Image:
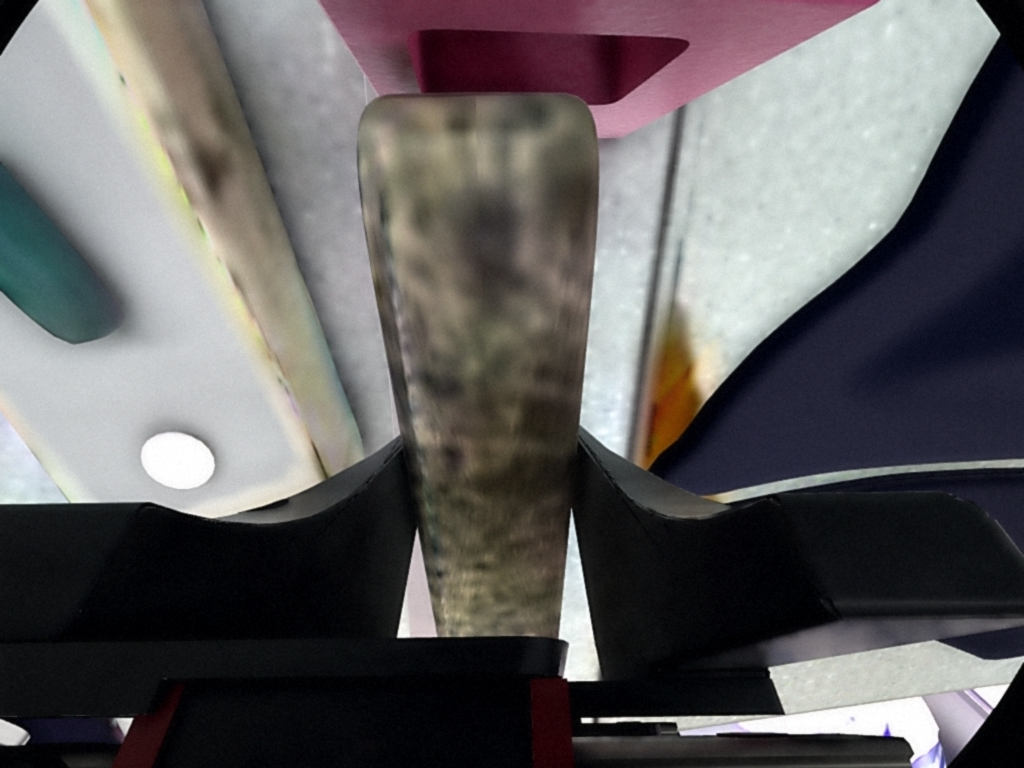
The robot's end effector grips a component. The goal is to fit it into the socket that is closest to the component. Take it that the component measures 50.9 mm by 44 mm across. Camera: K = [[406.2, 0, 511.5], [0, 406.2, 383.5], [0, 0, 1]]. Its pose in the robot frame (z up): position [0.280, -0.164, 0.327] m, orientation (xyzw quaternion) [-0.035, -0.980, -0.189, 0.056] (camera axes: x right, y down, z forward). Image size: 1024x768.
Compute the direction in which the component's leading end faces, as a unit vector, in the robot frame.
[-0.02, -0.99, 0.15]
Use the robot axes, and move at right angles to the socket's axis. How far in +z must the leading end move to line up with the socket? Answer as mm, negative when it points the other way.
-1.1
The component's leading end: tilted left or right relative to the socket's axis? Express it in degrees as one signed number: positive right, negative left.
0
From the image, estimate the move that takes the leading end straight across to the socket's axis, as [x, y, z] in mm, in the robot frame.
[-12.4, 0.4, -1.1]
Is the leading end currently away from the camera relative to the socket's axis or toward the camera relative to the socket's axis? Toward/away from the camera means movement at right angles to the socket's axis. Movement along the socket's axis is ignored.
toward
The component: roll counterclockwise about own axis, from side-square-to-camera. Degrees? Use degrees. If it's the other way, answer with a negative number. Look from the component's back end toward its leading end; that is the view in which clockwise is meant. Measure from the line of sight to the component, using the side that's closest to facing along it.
3
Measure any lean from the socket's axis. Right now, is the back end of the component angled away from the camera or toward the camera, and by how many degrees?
Away from the camera, 9 degrees
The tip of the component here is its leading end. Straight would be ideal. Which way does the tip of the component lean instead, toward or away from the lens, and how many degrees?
Toward the lens, 9°
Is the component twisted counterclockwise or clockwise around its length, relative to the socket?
counterclockwise
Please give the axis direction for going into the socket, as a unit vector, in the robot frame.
[-0.03, -1.00, 0.00]
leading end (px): (480, 98)
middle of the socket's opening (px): (535, 77)
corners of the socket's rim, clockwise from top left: (401, 27), (702, 38), (612, 105), (423, 102)
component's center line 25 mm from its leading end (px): (485, 219)
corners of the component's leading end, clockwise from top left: (362, 89), (587, 88), (564, 104), (405, 105)
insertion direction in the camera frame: [-0.01, -0.93, -0.37]
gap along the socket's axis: 4.5 mm
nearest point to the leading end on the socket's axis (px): (535, 100)
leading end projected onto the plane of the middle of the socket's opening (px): (479, 74)
